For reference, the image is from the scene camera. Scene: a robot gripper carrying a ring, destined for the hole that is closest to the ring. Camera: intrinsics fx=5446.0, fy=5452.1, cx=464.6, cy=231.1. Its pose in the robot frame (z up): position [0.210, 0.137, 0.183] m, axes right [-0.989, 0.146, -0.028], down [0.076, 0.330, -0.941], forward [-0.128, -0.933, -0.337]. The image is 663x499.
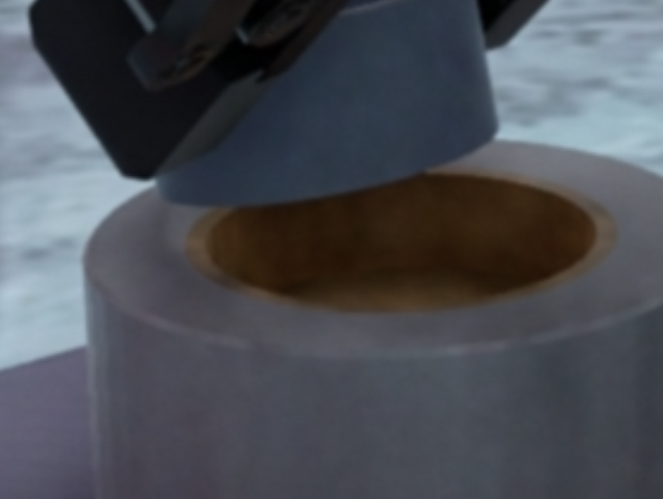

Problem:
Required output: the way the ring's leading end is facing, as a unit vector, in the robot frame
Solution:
[-0.13, 0.13, -0.98]
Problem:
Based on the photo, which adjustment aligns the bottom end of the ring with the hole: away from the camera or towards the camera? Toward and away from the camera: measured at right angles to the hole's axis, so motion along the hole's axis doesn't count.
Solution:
towards
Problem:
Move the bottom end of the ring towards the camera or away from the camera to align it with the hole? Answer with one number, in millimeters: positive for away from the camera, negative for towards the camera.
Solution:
-6.3
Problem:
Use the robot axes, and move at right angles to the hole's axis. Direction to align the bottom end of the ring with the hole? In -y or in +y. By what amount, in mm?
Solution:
7.0 mm +y
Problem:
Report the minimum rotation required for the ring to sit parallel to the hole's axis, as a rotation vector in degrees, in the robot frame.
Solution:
[-8, -8, 0]
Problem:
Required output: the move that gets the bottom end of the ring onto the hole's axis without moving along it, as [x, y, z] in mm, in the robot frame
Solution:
[-5.2, 7.0, 0.0]
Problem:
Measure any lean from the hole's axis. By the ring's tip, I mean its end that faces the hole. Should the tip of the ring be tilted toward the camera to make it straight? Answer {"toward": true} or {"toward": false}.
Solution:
{"toward": false}
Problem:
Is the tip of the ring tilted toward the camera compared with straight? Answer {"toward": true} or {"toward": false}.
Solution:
{"toward": true}
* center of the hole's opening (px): (401, 237)
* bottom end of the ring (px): (328, 158)
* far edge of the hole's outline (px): (397, 172)
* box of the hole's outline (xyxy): [205, 172, 596, 305]
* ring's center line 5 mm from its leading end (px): (317, 101)
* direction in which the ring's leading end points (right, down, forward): [0.18, 0.96, 0.22]
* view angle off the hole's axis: 70 degrees
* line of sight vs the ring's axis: 78 degrees
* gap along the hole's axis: 5.1 mm
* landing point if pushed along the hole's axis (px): (330, 214)
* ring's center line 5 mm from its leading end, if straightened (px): (325, 102)
